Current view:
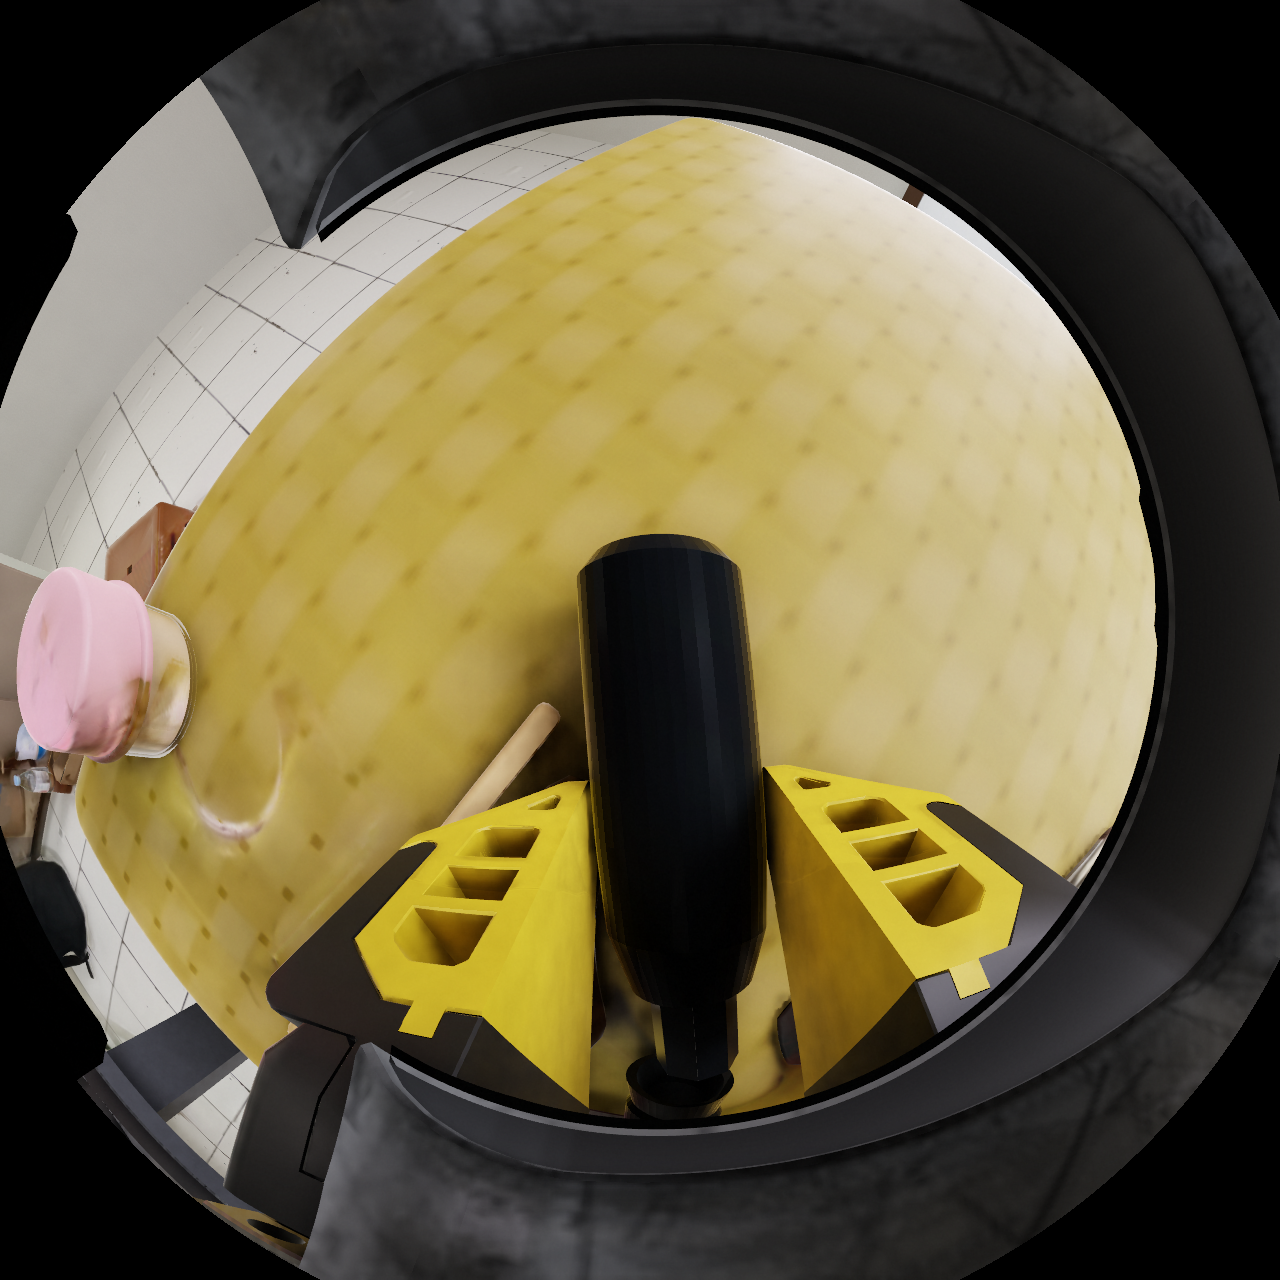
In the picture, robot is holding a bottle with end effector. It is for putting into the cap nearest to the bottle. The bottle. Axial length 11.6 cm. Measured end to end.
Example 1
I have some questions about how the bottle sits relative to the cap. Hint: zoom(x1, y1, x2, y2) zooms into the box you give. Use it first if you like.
zoom(440, 820, 890, 1270)
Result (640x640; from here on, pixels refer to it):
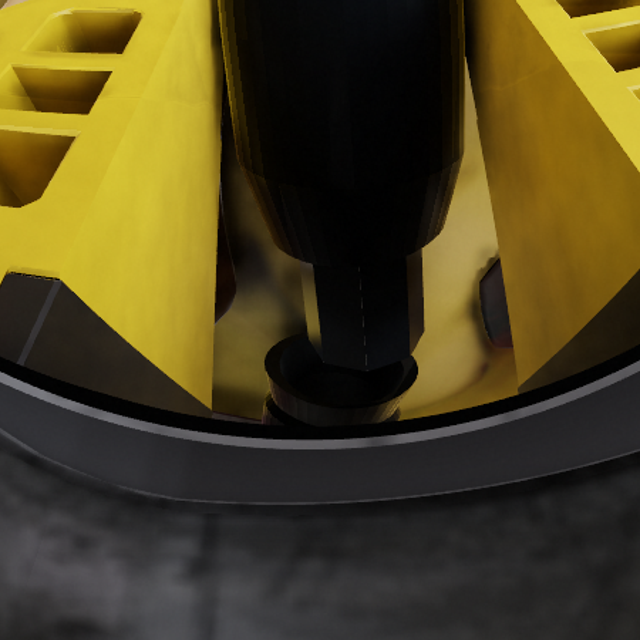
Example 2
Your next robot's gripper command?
Swing the bottle's back end 11° right and 3° away from the camera, pivoting on its leading end. Shift the bottle 3 mm left and 2 mm away from the camera. Then guide it straight in.
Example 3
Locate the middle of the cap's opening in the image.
(342, 367)
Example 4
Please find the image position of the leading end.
(366, 336)
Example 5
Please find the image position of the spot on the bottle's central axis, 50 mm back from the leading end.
(349, 72)
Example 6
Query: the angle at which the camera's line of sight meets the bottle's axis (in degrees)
51°
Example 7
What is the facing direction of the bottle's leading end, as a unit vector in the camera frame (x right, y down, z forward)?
[0.08, 0.98, -0.16]
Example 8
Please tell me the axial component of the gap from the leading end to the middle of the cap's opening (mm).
9 mm
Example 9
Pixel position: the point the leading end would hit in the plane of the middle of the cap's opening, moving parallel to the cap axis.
(358, 375)
